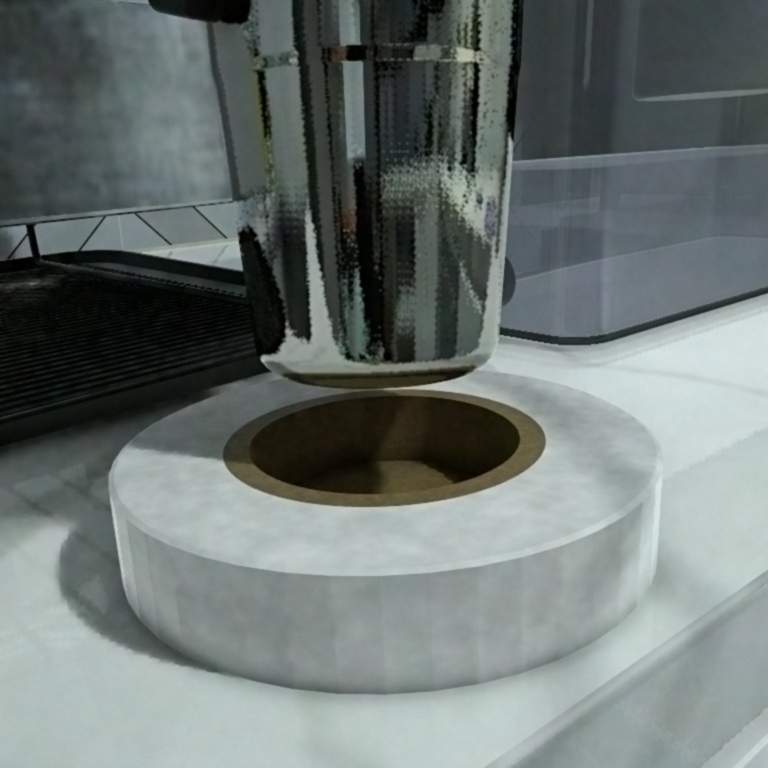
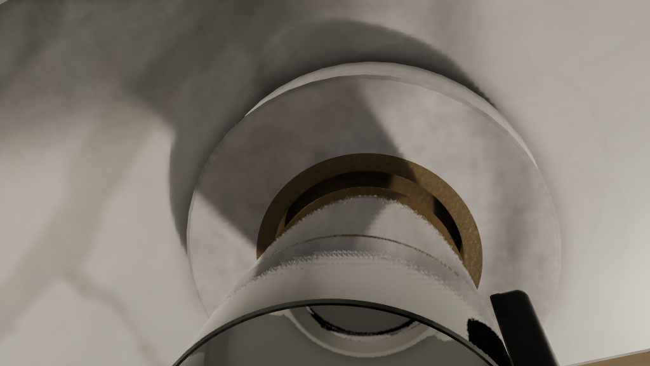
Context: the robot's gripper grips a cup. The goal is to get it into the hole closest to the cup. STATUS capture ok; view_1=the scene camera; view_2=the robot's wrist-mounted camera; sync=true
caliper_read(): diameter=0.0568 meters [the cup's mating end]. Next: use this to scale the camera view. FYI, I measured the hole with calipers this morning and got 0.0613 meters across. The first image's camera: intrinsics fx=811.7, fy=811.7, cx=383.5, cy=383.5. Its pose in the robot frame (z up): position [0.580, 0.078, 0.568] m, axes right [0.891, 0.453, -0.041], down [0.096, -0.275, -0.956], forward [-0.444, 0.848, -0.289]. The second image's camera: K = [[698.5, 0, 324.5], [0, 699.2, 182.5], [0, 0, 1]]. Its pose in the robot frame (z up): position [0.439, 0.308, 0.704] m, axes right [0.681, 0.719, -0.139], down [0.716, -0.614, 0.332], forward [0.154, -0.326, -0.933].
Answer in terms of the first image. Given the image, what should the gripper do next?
Tilt the cup's tail end 5° toward the camera, pivoting on its leading end. Shift the cup 4.6 mm toward the camera. Then guide it straight in.
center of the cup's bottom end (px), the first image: x=378, y=369
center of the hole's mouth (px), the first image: x=384, y=437
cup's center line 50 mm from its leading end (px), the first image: x=371, y=138
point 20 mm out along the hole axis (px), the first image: x=380, y=351
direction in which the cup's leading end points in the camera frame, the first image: [0.03, 0.98, 0.21]
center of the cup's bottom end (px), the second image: x=365, y=268
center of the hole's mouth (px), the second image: x=366, y=261
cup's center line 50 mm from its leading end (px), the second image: x=356, y=353
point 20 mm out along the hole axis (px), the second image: x=361, y=291
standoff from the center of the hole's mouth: 14.6 mm
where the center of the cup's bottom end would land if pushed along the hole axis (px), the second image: x=369, y=248
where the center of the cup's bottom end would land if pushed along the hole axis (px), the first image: x=381, y=430
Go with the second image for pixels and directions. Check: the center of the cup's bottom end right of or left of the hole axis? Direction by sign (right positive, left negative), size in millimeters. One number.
+0.1
